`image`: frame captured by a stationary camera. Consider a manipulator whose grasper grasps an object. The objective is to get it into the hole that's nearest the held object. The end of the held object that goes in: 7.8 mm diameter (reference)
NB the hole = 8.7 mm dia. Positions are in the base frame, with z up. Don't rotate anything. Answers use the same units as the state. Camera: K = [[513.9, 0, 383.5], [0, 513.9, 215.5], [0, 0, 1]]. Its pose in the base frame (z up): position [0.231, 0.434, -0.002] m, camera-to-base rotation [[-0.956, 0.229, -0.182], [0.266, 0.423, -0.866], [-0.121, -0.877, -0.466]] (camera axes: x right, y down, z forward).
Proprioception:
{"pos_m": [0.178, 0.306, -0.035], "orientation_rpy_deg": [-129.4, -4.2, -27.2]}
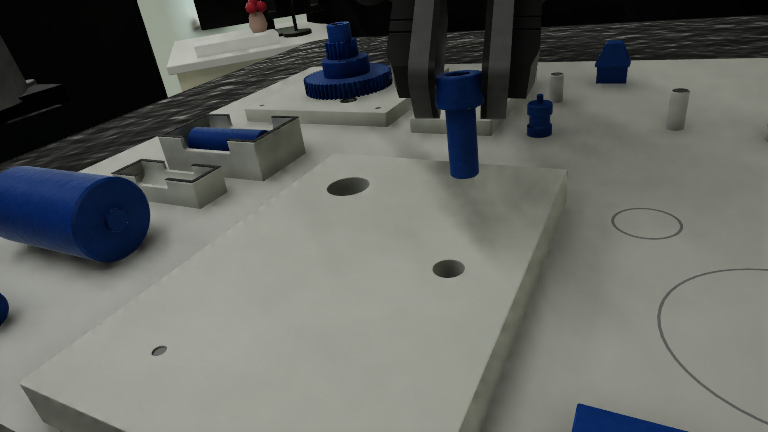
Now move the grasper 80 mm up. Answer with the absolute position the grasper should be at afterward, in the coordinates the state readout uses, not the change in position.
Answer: [0.178, 0.306, 0.045]
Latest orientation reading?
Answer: [-129.4, -4.2, -27.2]
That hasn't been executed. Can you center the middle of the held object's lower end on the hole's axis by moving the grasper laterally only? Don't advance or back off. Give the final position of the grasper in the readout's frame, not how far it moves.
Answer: [0.186, 0.311, -0.035]
